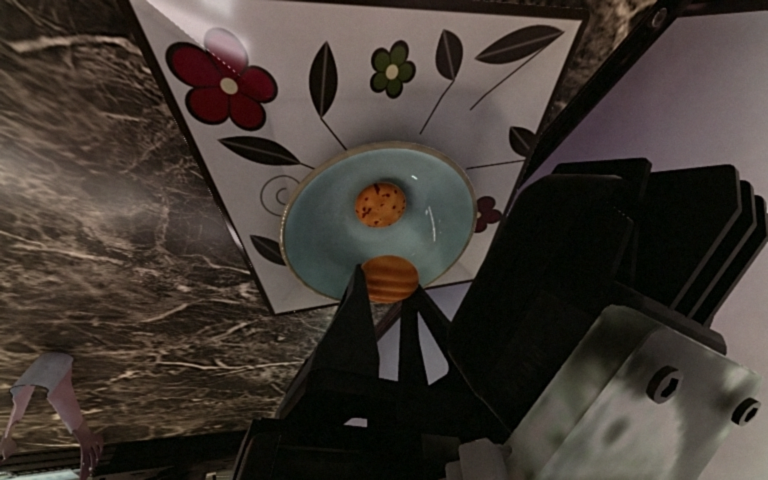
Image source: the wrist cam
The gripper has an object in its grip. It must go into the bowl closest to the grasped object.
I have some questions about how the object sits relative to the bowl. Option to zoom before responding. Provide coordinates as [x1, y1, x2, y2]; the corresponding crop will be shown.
[180, 90, 560, 470]
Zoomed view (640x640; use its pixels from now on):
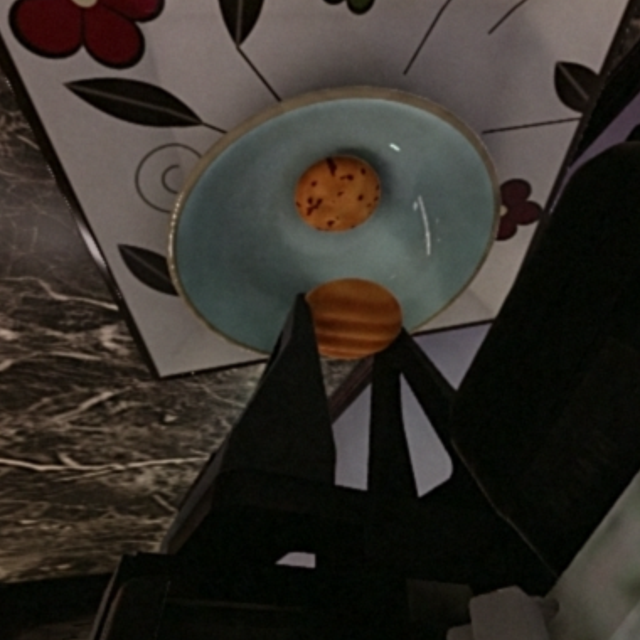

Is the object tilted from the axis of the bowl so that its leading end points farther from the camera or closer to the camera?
farther

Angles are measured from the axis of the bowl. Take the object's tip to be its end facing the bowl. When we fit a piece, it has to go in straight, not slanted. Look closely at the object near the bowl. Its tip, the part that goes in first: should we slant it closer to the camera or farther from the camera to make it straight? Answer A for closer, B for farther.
A

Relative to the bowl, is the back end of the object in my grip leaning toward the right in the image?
No

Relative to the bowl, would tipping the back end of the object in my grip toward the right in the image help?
Yes

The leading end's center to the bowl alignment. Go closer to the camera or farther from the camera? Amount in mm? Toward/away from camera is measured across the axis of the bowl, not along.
closer, 17.0 mm

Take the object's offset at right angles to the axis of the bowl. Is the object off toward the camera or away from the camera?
away from the camera

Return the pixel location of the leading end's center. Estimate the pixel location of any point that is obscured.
(349, 314)

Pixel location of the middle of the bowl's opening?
(344, 258)

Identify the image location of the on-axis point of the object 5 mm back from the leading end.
(349, 324)

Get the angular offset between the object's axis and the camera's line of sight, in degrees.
47°

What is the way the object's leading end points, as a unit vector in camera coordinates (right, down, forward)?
[-0.03, -0.62, 0.78]

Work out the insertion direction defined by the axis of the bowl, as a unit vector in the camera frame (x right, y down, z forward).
[-0.23, -0.62, 0.75]

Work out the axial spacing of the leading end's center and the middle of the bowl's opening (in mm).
12.0 mm

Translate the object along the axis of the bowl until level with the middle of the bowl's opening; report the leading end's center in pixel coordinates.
(342, 292)
